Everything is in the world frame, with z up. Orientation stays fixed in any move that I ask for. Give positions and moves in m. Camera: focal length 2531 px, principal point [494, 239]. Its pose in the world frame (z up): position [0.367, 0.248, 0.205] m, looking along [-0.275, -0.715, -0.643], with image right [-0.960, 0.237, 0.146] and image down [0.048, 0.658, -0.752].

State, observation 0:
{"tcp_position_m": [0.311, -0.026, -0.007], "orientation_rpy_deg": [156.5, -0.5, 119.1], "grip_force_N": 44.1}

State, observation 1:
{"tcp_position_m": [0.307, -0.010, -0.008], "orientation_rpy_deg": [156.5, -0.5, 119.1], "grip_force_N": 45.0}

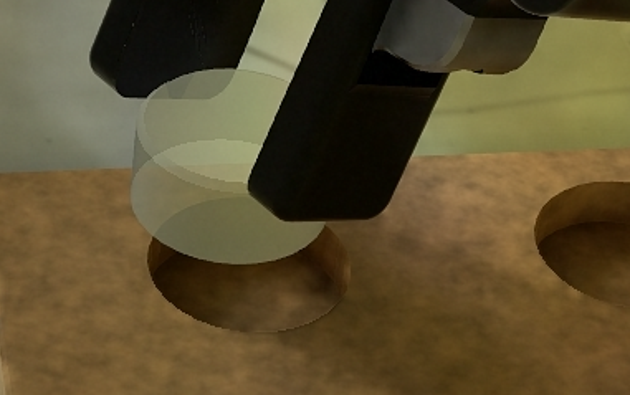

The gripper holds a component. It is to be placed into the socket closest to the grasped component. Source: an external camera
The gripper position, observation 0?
[0.311, -0.026, -0.007]
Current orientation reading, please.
[156.5, -0.5, 119.1]
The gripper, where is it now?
[0.307, -0.010, -0.008]
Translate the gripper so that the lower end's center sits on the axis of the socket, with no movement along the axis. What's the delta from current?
[-0.002, 0.006, 0.000]
